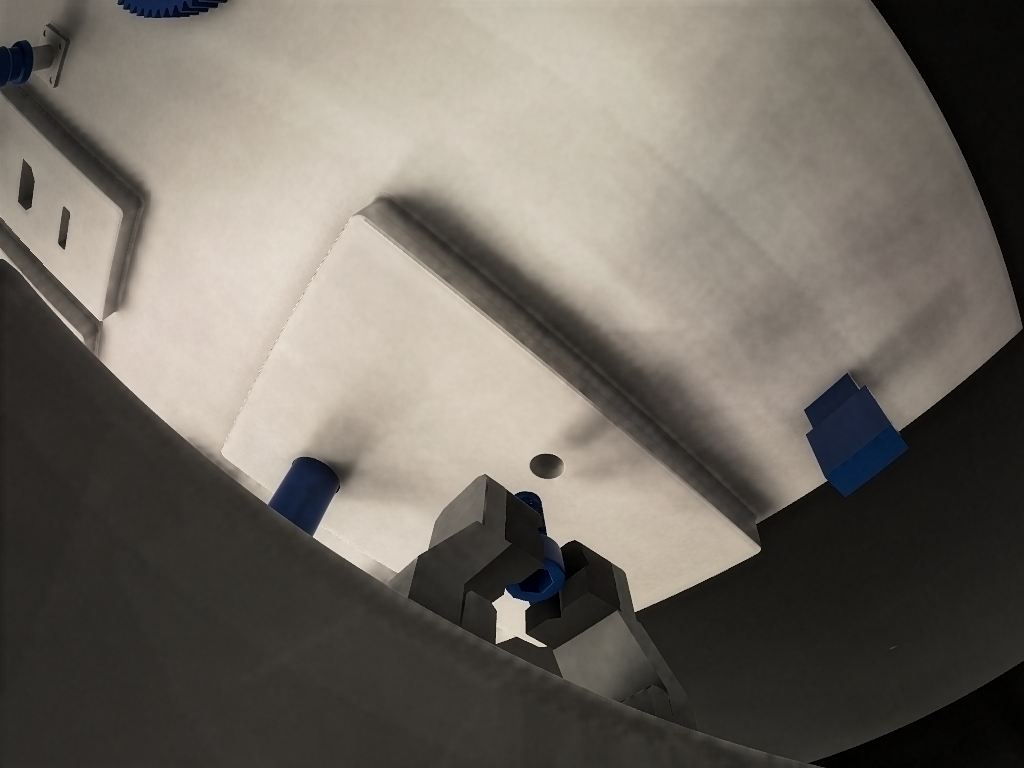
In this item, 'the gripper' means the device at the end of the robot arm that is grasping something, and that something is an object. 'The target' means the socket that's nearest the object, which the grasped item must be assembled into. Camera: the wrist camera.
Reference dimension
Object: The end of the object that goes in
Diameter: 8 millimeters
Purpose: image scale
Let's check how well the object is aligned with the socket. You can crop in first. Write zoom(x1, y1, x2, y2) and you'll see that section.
zoom(470, 430, 580, 540)
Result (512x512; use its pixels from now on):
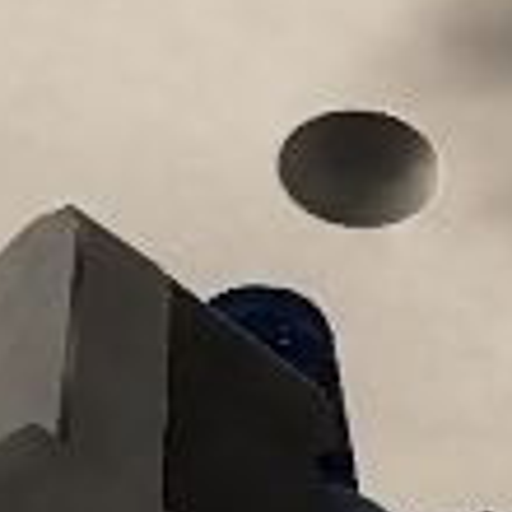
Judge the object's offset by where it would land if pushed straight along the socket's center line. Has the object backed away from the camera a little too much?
Yes
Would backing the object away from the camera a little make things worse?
Yes
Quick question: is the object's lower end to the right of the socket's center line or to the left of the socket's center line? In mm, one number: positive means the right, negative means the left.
-4.2
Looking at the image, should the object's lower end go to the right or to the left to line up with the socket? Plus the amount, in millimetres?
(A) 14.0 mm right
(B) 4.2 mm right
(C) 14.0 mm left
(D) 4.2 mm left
B
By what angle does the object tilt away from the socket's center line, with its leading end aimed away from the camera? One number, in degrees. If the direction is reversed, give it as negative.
16
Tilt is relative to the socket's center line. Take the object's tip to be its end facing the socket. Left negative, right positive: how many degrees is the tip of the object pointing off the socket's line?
-9°
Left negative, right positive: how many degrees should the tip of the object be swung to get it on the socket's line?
9°
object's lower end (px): (256, 342)
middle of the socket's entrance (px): (359, 171)
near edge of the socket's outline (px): (368, 112)
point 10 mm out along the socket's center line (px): (343, 301)
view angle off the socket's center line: 44 deg
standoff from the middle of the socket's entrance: 11.6 mm
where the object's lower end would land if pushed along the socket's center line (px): (280, 189)
